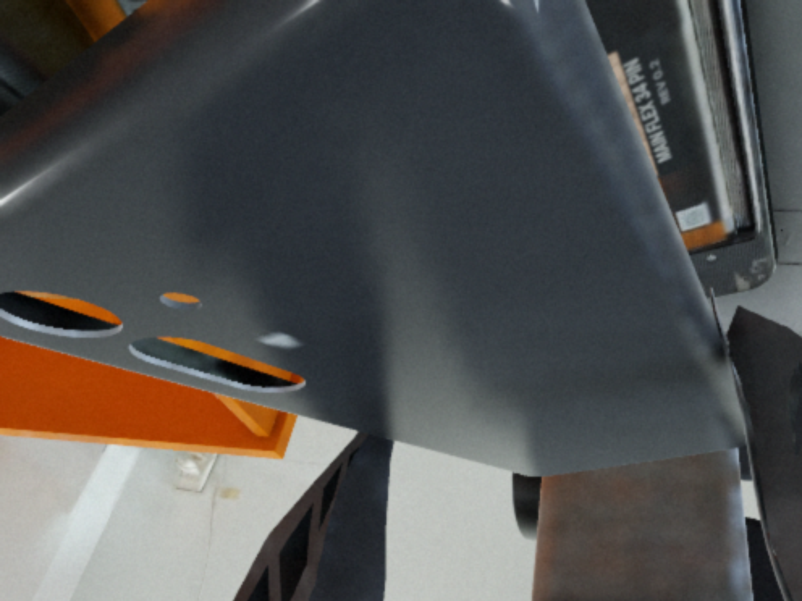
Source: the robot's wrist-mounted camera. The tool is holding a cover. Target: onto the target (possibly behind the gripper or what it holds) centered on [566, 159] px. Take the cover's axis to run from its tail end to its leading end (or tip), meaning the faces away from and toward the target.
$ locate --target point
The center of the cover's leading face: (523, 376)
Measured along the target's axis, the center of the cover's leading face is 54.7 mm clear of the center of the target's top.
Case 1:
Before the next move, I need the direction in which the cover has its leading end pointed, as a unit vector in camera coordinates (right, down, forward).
[-0.07, -0.95, 0.31]
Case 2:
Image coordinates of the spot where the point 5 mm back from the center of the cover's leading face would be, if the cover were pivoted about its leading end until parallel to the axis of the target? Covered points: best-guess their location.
(520, 398)
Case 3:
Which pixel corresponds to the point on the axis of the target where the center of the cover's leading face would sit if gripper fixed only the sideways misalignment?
(548, 351)
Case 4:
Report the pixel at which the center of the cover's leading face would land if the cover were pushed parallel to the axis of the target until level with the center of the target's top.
(544, 191)
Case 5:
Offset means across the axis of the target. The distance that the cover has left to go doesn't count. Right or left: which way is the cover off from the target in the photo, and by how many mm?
Left, 4 mm
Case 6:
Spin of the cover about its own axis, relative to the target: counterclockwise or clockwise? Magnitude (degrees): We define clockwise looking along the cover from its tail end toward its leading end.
counterclockwise, 0.5°
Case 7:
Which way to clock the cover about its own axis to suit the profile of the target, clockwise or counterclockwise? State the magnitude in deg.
clockwise, 0.5°
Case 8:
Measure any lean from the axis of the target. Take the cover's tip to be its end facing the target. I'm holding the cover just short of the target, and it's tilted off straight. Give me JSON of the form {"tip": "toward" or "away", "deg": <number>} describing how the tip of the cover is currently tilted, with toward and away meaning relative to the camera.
{"tip": "toward", "deg": 11.4}
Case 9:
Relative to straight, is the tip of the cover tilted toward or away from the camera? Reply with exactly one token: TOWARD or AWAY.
TOWARD
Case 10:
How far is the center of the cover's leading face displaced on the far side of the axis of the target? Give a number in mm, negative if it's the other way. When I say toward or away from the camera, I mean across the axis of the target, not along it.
+10
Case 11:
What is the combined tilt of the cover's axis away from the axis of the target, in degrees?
15.2°
